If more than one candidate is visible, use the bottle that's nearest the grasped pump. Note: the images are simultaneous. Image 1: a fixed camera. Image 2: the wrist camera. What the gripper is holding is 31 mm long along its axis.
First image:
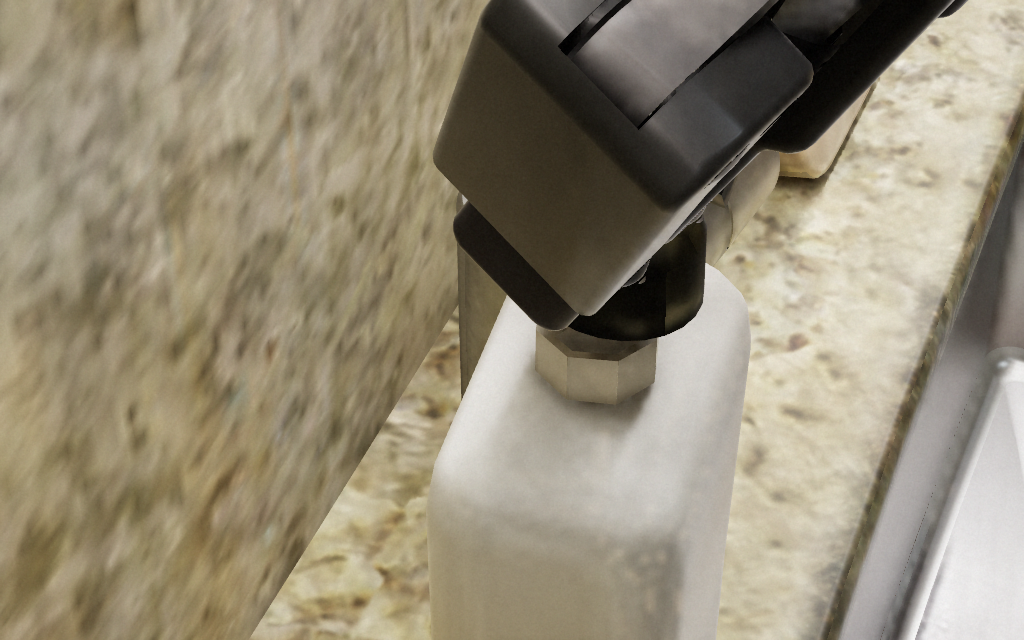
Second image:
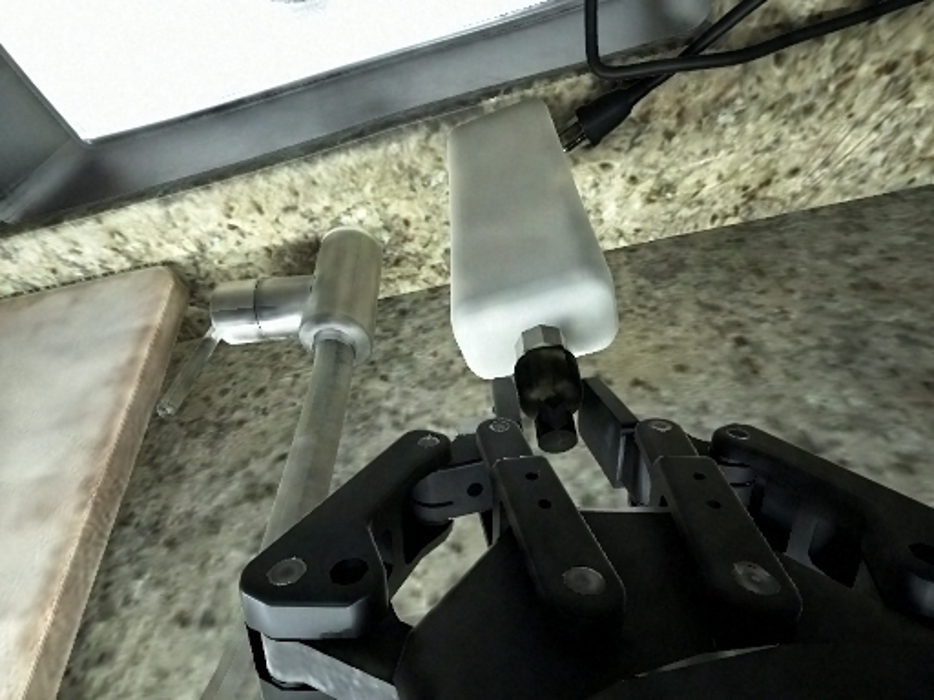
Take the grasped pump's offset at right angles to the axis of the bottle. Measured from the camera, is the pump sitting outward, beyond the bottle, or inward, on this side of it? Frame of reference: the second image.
Inward

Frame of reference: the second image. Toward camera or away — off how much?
3.0 mm toward the camera.

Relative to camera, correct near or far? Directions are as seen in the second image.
Far
